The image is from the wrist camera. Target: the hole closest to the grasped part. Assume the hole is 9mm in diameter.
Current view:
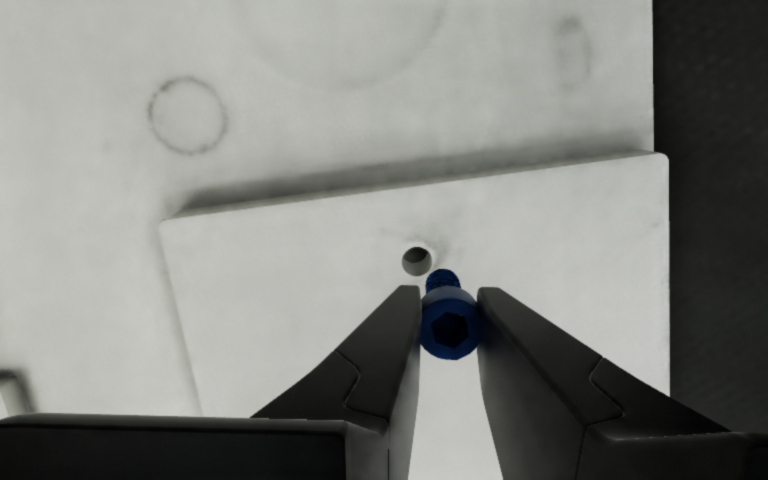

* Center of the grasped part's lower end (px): (442, 284)
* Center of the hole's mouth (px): (417, 261)
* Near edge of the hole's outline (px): (412, 247)
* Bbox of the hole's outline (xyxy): [402, 247, 431, 276]
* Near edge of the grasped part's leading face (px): (437, 268)
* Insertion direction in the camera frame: [-0.01, -0.25, 0.97]
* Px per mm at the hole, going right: 3.3
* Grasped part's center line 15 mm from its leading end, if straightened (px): (450, 307)
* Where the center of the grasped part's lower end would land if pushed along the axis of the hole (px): (429, 248)
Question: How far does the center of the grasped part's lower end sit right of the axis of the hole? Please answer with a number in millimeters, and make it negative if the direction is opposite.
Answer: 4.7
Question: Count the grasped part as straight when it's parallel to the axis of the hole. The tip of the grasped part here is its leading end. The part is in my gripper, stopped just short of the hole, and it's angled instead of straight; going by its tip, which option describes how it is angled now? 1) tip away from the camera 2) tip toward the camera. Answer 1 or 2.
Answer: 1
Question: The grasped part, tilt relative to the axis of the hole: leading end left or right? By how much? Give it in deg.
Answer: 3° right
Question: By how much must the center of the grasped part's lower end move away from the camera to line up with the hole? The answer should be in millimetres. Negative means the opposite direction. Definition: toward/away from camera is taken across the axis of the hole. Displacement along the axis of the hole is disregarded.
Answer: 2.9
